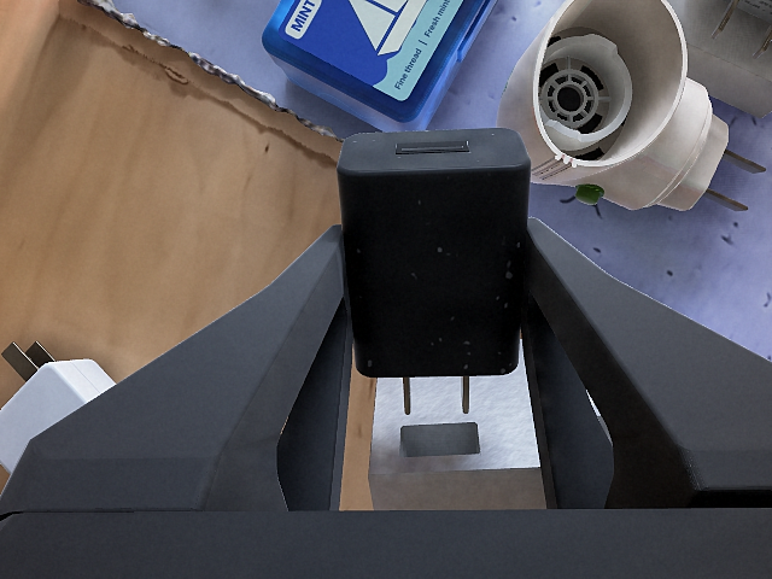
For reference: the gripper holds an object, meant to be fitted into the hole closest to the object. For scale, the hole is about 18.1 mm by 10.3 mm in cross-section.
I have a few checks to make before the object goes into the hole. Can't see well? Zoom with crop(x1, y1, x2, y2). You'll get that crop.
crop(320, 220, 620, 520)
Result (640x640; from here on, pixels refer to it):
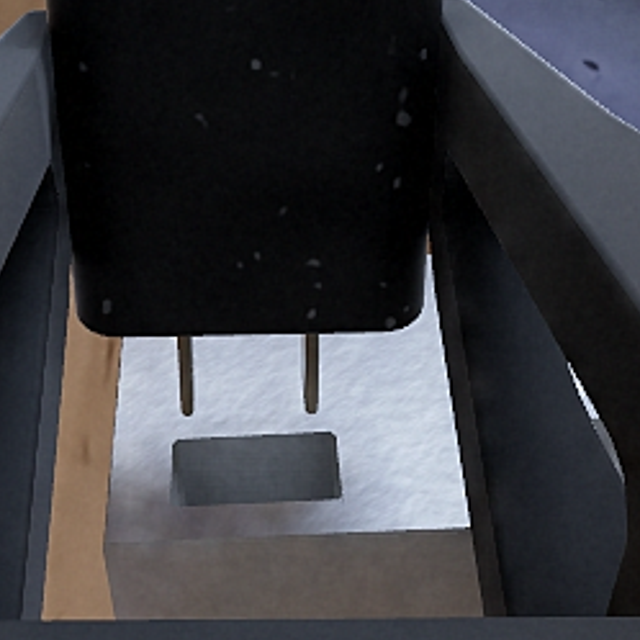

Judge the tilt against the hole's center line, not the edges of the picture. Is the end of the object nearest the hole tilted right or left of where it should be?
left

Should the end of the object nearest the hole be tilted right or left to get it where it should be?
right

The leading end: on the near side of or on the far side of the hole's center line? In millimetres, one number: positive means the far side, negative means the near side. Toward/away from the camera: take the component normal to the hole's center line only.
-0.7

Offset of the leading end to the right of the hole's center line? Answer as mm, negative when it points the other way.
+0.1
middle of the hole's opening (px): [254, 468]
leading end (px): [248, 397]
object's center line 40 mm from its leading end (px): [242, 56]
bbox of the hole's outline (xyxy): [169, 431, 342, 507]
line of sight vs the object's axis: 48°
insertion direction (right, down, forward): [0.11, 0.85, 0.52]
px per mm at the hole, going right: 9.3
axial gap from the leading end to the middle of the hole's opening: 10.7 mm
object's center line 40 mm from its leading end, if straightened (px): [217, 56]
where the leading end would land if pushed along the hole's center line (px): [255, 472]
